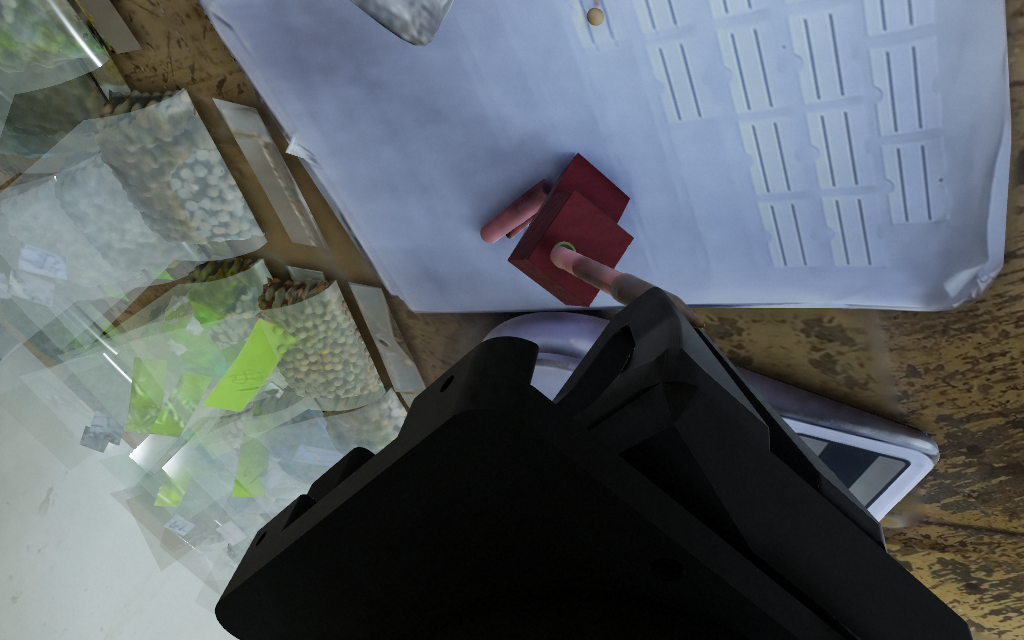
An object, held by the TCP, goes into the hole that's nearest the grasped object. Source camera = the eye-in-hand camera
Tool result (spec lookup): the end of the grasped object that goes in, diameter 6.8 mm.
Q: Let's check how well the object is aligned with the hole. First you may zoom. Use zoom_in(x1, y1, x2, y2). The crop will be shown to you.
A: zoom_in(510, 210, 610, 310)
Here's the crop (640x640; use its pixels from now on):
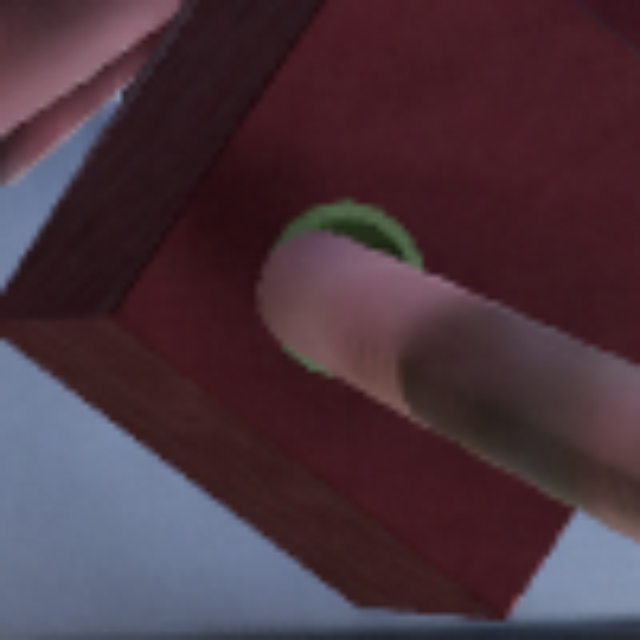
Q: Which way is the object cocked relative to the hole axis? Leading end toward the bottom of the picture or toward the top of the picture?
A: Up
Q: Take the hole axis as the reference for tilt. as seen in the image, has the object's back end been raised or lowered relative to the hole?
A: it's been lowered.
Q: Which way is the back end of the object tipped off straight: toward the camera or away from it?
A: The back end is tipped toward the camera.
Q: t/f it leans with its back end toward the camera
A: true
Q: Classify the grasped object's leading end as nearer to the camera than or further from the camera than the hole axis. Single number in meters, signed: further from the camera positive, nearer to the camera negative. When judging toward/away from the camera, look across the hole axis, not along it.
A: -0.003
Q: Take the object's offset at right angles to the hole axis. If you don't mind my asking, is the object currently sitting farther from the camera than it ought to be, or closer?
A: closer
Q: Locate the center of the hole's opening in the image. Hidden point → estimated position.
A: (345, 289)
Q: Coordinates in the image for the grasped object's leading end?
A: (311, 289)
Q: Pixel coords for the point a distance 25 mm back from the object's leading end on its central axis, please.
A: (432, 349)
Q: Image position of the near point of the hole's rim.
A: (276, 294)
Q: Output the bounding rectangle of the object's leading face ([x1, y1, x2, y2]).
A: [252, 228, 371, 351]
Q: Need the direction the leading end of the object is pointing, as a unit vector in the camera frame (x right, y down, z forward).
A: [-0.19, -0.20, 0.96]
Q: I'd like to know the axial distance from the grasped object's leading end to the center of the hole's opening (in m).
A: 0.003
